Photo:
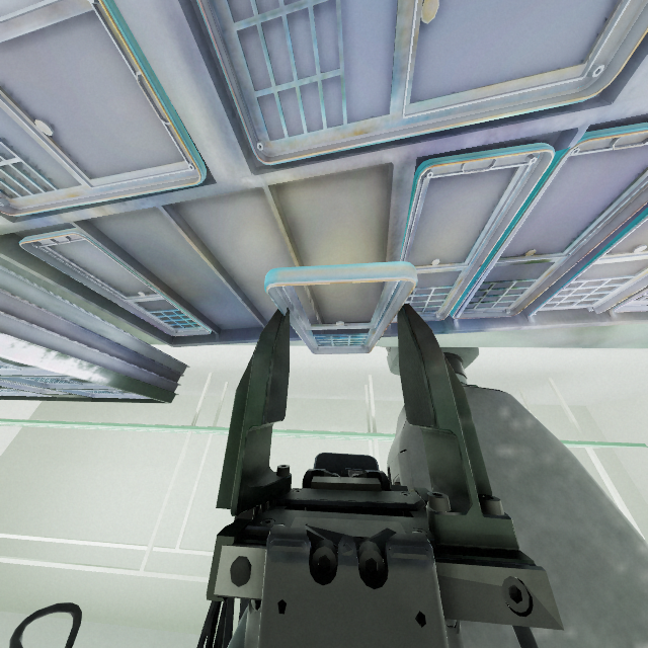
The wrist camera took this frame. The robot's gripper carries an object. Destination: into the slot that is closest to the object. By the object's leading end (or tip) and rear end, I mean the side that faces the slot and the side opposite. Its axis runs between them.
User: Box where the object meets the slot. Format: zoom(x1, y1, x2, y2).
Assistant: zoom(120, 0, 500, 380)
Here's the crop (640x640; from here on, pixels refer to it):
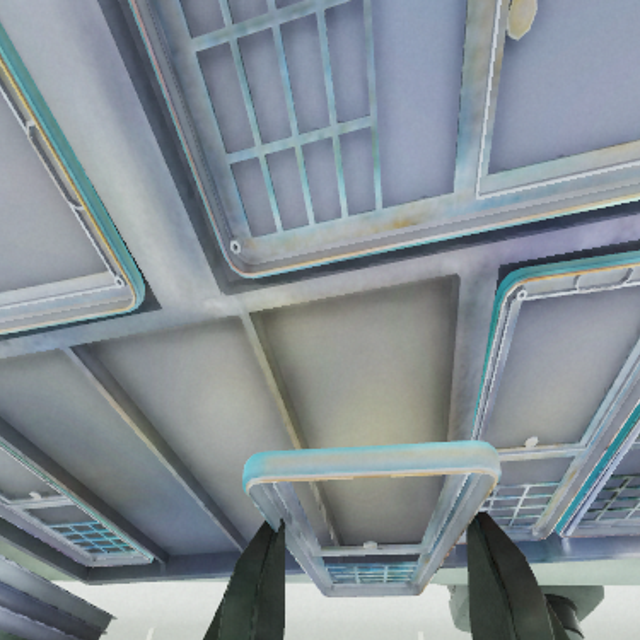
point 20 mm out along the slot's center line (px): (377, 508)
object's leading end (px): (370, 545)
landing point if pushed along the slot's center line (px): (369, 474)
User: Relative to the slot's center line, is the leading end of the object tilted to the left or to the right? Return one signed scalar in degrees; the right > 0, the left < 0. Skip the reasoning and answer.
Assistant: -1
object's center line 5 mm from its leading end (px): (370, 557)
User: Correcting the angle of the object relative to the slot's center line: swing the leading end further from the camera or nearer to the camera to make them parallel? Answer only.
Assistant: further
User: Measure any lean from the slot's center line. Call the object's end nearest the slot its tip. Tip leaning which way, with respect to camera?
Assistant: Toward the camera.
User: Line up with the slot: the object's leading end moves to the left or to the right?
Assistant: right
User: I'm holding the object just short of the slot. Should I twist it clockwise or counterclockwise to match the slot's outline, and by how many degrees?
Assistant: Counterclockwise, 6 degrees.
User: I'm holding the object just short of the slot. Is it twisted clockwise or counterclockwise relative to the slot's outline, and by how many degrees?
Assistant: Clockwise, 6 degrees.
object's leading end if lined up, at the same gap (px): (378, 545)
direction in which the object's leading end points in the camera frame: [0.00, -0.94, 0.33]
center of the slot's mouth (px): (376, 473)
